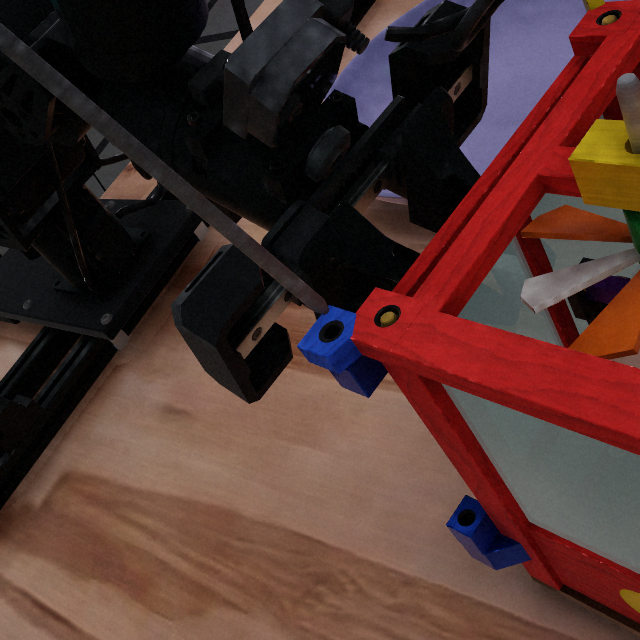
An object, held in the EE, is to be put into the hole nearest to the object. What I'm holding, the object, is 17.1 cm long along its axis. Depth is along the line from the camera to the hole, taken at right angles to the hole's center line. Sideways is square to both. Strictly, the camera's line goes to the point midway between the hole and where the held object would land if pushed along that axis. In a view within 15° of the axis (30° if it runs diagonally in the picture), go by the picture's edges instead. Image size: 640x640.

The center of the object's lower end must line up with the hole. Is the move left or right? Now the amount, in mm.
2 mm left

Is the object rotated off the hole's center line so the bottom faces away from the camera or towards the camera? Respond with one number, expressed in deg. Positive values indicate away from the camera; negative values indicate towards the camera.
-8

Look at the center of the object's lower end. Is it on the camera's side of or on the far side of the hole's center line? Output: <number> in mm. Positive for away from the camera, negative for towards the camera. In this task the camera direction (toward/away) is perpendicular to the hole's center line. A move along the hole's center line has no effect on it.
+2

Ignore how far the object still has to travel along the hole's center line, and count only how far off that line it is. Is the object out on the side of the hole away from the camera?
Yes
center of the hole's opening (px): [331, 331]
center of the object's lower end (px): [326, 312]
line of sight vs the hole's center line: 50°
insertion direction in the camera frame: [0.46, 0.62, 0.63]
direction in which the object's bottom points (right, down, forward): [0.66, 0.55, 0.51]
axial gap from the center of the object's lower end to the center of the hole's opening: 5 mm
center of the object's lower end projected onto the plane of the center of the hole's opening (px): [334, 322]
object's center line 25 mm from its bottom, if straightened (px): [283, 251]
